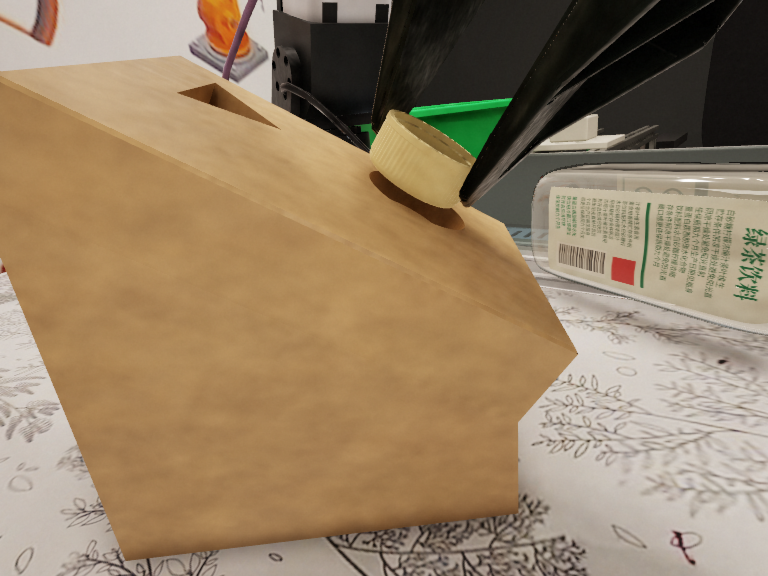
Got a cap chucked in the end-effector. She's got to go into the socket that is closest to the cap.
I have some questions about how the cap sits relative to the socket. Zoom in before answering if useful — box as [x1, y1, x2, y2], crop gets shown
[280, 70, 490, 280]
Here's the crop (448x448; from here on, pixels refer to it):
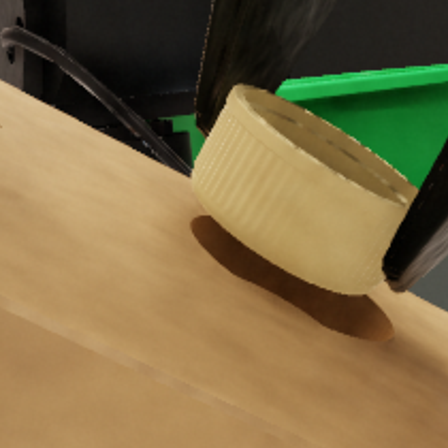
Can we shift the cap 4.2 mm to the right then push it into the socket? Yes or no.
No. Swing the cap's tail end 2.8° to the left and 2.2° away from the viewer, pivoting on its leading end. Then make that move, and guide it straight in.
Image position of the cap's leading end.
[281, 235]
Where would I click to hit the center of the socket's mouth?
[294, 275]
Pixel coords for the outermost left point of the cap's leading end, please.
[189, 177]
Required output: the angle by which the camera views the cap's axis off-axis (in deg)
75.1
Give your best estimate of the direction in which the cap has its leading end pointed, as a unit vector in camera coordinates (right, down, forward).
[-0.49, 0.74, 0.46]
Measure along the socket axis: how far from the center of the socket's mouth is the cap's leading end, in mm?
4.0 mm
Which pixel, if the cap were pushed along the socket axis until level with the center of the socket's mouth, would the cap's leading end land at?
[267, 260]
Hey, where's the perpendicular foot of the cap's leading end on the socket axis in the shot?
[308, 250]
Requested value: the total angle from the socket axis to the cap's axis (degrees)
3.6
